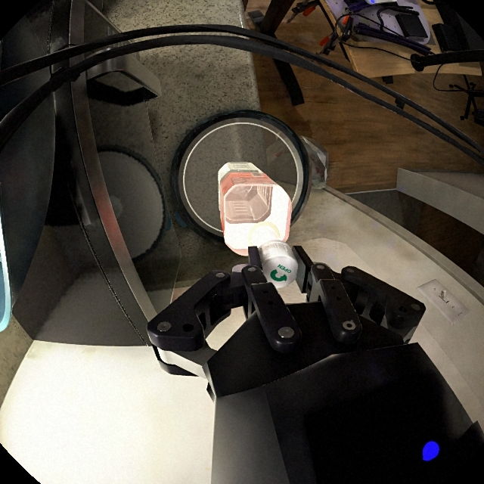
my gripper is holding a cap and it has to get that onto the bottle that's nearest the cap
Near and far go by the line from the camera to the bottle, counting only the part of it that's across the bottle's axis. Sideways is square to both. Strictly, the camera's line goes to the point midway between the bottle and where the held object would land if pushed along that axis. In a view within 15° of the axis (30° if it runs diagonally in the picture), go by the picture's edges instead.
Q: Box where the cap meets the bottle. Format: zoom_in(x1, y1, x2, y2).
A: zoom_in(220, 180, 320, 280)
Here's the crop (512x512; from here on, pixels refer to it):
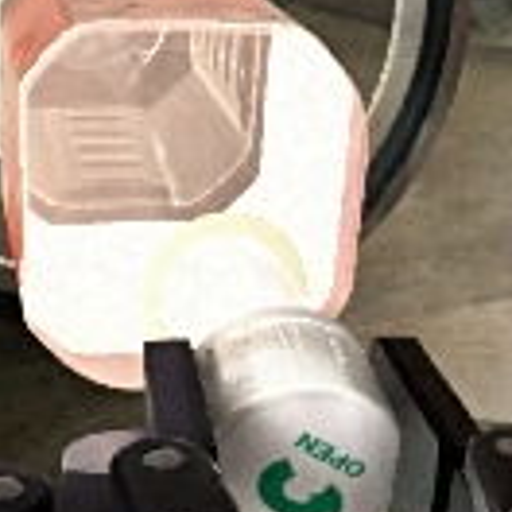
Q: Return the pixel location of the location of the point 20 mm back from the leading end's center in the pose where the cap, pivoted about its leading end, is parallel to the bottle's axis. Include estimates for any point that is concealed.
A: [305, 464]
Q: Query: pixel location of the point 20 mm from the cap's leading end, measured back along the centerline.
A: [293, 464]
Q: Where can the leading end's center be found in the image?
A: [272, 392]
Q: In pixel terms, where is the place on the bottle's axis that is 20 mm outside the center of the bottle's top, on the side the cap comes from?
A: [278, 406]
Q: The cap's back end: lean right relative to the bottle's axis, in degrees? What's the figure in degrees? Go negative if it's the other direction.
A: -4
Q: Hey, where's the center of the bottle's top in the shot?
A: [251, 346]
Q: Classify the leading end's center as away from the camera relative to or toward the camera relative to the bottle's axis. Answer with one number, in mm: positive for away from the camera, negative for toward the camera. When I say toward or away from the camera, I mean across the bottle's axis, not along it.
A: -3.1
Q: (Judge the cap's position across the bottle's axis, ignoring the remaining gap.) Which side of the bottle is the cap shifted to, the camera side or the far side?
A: The camera side, 3.1 mm.
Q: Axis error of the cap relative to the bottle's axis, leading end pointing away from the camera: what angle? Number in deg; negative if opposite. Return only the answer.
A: 2
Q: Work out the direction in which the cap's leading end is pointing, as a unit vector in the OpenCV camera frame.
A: [-0.03, -0.45, 0.89]
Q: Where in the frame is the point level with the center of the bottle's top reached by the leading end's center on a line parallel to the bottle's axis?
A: [245, 333]
